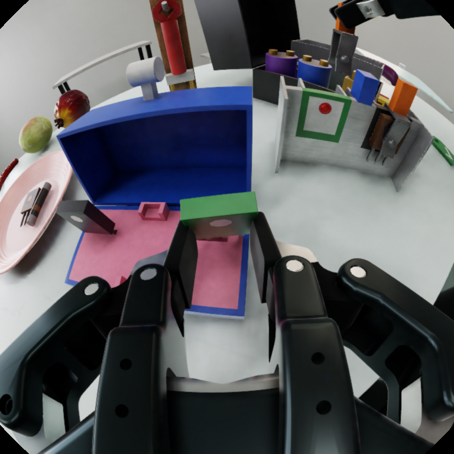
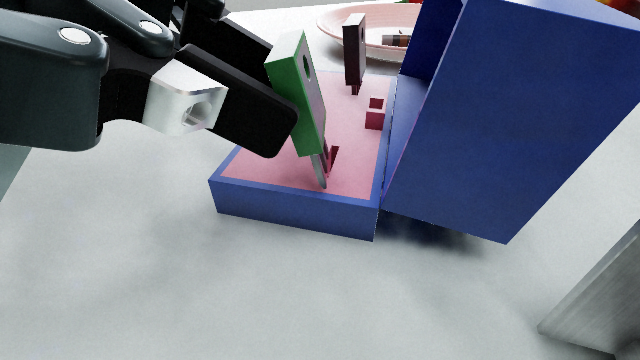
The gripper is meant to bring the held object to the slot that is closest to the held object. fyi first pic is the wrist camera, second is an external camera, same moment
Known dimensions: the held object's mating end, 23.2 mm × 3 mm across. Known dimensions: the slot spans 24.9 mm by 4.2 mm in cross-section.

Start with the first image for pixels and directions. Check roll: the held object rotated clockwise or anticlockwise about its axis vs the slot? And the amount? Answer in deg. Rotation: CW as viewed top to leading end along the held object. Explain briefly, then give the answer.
Across its leading end, its midline runs from (208, 239) to (242, 235)
Matched to the slot, that would run from (208, 236) to (242, 238)
So it's rolled about 10° anticlockwise
Answer: anticlockwise, 10°
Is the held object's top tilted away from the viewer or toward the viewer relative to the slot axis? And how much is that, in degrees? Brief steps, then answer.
If it were straight, the held object would be seen about 28° from end-on
It's seen about 14° from end-on
Its top leans 28 - 14 = 14° toward the viewer, so its leading end points away from the viewer
Answer: toward, 14°
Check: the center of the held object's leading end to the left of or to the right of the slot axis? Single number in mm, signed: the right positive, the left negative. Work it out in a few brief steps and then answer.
Leading end at (225, 237), slot at (208, 238)
Gap along the axis ≈ 1.2 mm
Pushed straight in, it lands at (225, 238)
Its miss has a component of 16.2 px to the right
Scale that way ≈ 1.56 px/mm
Offset = 16.2 / 1.56 = 10.4 mm
Answer: 10.4
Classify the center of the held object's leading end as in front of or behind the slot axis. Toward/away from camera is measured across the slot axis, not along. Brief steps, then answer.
The first image: leading end at (225, 237), slot at (208, 238)
The second image: leading end at (326, 172), slot at (330, 160)
Let g be the gap along the axis, d the offset away from the first image's camera, and s the offset to the right in the first image
s ≈ 10.4 mm
In the first image it looks -2.7 mm out along the axis: 0.48 g + 0.87 d - 0.07 s = -2.7
In the second image it looks -5.3 mm out along the axis: 0.81 g + 0.08 d - 0.58 s = -5.3
Solving: g = 1.2 mm, d = -2.9 mm
Answer: in front
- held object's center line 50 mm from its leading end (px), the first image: (218, 208)
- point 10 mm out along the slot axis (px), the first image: (206, 230)
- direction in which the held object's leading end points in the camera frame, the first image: [0.04, 0.28, 0.96]
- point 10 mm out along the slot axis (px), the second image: (330, 141)
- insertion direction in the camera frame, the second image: [0.00, 0.77, 0.64]
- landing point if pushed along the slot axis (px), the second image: (326, 175)
